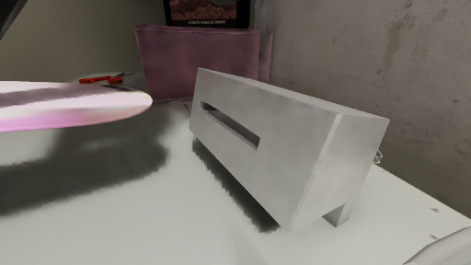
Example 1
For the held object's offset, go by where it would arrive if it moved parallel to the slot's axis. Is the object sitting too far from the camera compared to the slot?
Yes
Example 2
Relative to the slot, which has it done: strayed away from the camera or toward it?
away
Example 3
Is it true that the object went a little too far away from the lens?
Yes
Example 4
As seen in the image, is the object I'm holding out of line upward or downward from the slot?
upward
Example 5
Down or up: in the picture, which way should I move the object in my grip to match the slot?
down
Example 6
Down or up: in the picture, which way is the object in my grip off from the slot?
up
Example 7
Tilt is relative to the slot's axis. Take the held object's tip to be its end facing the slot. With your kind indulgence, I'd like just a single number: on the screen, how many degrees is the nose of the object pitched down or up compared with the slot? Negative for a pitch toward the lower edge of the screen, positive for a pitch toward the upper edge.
+6.7°
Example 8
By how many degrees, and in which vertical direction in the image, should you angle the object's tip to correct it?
6.7° down
